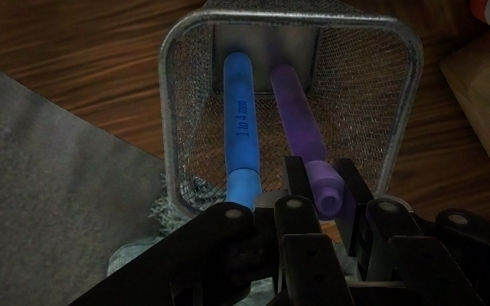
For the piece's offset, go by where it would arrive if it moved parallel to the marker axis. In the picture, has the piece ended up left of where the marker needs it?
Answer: Yes

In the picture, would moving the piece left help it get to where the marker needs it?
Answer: No

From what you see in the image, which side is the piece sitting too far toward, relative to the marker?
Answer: The left

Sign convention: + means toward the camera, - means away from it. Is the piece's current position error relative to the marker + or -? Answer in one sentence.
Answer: The error is +.

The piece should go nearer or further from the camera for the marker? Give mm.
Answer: Further, 9.1 mm.

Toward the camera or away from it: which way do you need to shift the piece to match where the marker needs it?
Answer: Away

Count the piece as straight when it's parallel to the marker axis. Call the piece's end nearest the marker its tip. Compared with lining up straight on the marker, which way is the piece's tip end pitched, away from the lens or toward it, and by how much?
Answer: Away from the lens, 17°

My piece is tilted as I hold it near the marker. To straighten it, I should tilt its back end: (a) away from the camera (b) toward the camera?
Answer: a

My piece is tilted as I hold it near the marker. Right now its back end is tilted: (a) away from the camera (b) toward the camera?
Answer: b
